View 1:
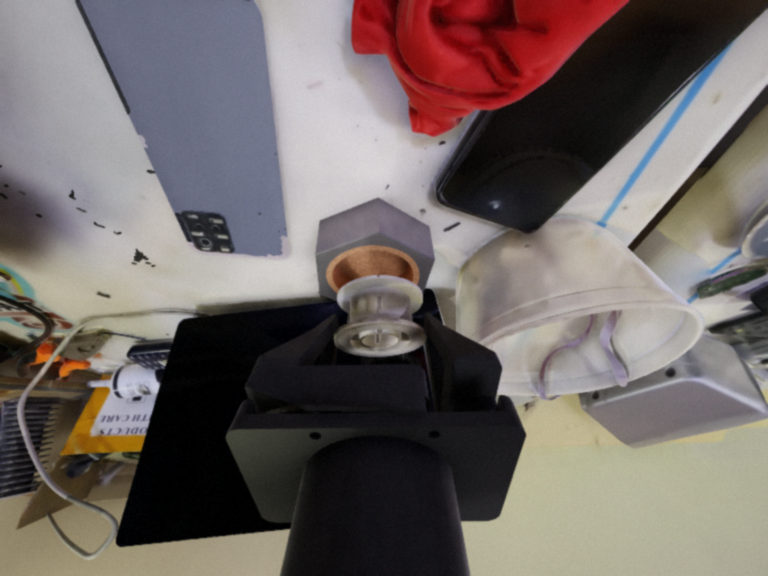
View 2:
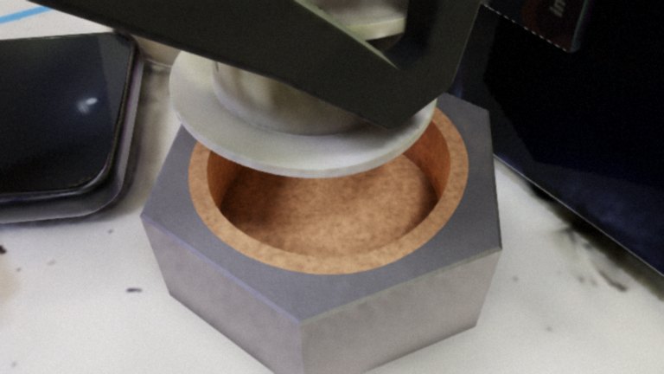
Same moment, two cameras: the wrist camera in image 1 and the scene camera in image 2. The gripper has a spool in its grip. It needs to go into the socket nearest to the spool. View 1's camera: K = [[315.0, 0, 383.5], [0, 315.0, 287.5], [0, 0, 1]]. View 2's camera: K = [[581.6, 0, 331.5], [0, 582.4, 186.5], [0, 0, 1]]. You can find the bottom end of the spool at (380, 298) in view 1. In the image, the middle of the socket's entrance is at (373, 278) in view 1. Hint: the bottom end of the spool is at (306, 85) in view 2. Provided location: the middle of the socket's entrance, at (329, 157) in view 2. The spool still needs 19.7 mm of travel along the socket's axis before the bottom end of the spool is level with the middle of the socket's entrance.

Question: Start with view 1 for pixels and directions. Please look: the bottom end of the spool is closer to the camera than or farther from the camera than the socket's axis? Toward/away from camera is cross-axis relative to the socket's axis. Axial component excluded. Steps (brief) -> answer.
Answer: View 1: leading end at (380, 298), socket at (373, 278)
View 2: leading end at (306, 85), socket at (329, 157)
Let g be the gap along the axis, d the offset away from view 1's camera, and s the offset to the right in view 1
s ≈ 4.5 mm
In view 1 it looks 13.6 mm out along the axis: 0.79 g + 0.62 d - 0.01 s = 13.6
In view 2 it looks -4.8 mm across the axis (right is positive): 0.88 d - 0.47 s = -4.8
Solving: g = 19.7 mm, d = -3.1 mm
=> closer
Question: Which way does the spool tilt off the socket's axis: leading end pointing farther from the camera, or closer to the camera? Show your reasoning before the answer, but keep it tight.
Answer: Leading end at (380, 298)
30 mm back along its center line: (380, 340)
If it were straight, that would be at (381, 339)
The difference has a component of 1.9 px farther from the camera
At about 0.75 px/mm, that's 1.9 / 0.75 = 2.5 mm
Its tail end leans asin(2.5 / 30) = 5° that way, so its leading end points closer to the camera
=> closer
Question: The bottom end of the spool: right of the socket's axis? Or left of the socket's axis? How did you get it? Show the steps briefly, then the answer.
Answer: Leading end at (380, 298), socket at (373, 278)
Gap along the axis ≈ 19.7 mm
Pushed straight in, it lands at (379, 275)
Its miss has a component of 6.3 px right
Scale that way ≈ 1.4 px/mm
Offset = 6.3 / 1.4 = 4.5 mm
=> right
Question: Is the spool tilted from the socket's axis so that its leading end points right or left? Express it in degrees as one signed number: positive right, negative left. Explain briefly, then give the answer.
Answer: Leading end at (380, 298)
30 mm back along its center line: (380, 340)
If it were straight, that would be at (381, 339)
The difference has a component of 1.1 px left
At about 1.62 px/mm, that's 1.1 / 1.62 = 0.7 mm
Its tail end leans asin(0.7 / 30) = 1° that way, so its leading end points right
=> +1
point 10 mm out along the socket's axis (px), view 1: (373, 290)
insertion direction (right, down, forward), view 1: [-0.03, -0.80, 0.59]
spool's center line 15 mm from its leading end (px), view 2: (310, 24)
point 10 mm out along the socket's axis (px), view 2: (328, 126)
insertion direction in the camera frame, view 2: [0.00, 0.68, 0.73]
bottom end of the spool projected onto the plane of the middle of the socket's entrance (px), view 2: (309, 150)
